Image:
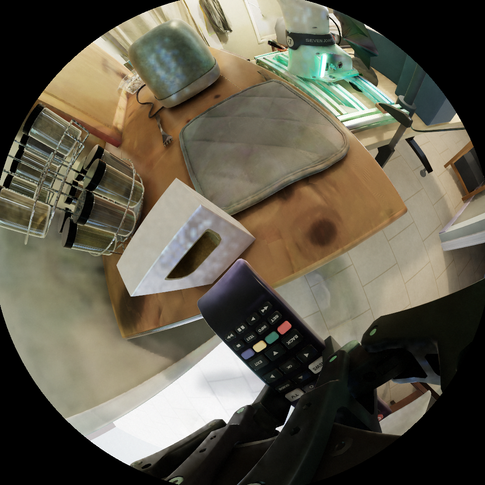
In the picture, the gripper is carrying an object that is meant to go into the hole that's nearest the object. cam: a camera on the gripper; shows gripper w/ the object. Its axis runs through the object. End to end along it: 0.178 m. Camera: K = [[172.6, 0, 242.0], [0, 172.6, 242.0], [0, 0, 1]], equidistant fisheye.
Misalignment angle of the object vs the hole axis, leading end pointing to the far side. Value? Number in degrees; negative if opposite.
0

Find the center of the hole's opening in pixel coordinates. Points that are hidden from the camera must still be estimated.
[195, 257]

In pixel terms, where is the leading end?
[220, 279]

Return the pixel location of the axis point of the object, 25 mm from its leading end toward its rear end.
[245, 309]

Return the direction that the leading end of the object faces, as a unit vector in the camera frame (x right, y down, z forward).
[-0.66, -0.69, 0.30]

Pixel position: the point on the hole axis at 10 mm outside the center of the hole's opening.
[203, 268]

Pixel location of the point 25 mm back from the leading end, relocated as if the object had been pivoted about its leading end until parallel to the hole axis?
[245, 309]

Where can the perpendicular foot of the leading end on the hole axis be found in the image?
[216, 283]
